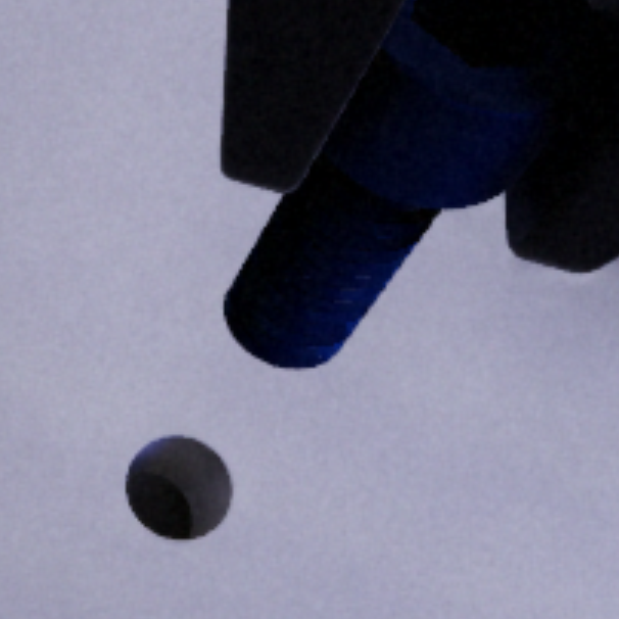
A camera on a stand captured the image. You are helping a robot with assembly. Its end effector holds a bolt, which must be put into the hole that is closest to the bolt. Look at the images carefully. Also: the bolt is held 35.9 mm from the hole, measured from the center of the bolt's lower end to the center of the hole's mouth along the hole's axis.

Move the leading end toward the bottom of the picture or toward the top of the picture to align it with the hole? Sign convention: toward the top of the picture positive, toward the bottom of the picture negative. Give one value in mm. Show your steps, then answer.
Leading end at [282, 321], hole at [178, 487]
Gap along the axis ≈ 35.9 mm
Pushed straight in, it lands at [160, 449]
Its miss has a component of 38.3 px toward the top of the picture
Scale that way ≈ 11.33 px/mm
Offset = 38.3 / 11.33 = 3.4 mm
=> -3.4
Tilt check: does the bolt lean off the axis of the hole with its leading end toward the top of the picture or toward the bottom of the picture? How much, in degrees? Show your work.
Leading end at [282, 321]
20 mm back along its center line: [411, 123]
If it were straight, that would be at [392, 205]
The difference has a component of 88.4 px toward the top of the picture
At about 17.45 px/mm, that's 88.4 / 17.45 = 5.1 mm
Its back end leans asin(5.1 / 20) = 15° that way, so its leading end points toward the bottom of the picture
=> down, 15°
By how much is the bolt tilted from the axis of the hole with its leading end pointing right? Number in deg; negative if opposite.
-5
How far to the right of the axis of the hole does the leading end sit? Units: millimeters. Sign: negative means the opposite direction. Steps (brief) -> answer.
Leading end at [282, 321], hole at [178, 487]
Gap along the axis ≈ 35.9 mm
Pushed straight in, it lands at [160, 449]
Its miss has a component of 16.0 px left
Scale that way ≈ 11.56 px/mm
Offset = 16.0 / 11.56 = 1.4 mm
=> -1.4
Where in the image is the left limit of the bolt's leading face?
[221, 318]
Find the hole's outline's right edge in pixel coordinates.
[231, 487]
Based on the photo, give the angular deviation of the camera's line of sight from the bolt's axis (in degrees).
39°
